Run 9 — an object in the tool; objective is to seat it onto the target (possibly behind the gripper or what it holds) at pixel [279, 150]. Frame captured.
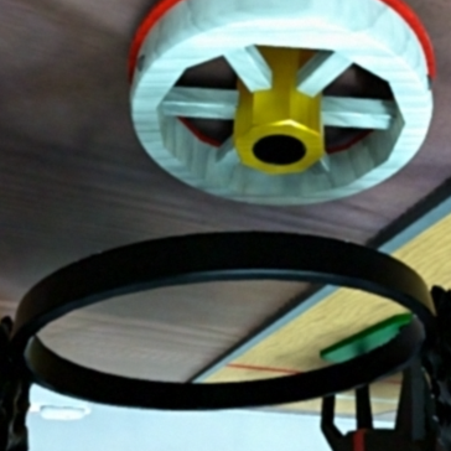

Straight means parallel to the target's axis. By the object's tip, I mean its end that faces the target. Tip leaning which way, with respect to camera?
Away from the camera.
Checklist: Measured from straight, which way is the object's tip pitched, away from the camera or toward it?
The tip is pitched 5.0° away from the camera.
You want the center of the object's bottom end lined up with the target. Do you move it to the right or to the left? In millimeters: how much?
right, 8 mm
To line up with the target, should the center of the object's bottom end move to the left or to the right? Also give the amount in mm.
right, 8 mm
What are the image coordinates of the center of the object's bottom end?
(230, 331)
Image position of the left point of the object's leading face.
(28, 342)
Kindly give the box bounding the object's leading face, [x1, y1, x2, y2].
[15, 229, 429, 385]
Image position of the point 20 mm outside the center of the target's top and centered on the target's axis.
(277, 232)
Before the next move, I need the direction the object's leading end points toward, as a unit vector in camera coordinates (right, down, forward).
[-0.07, -0.83, 0.56]
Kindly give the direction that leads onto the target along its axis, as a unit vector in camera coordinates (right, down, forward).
[0.02, -0.87, 0.49]
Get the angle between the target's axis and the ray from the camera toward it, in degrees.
54.8 degrees
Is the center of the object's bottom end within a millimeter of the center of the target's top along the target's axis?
no
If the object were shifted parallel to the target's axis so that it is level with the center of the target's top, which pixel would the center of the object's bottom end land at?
(241, 152)
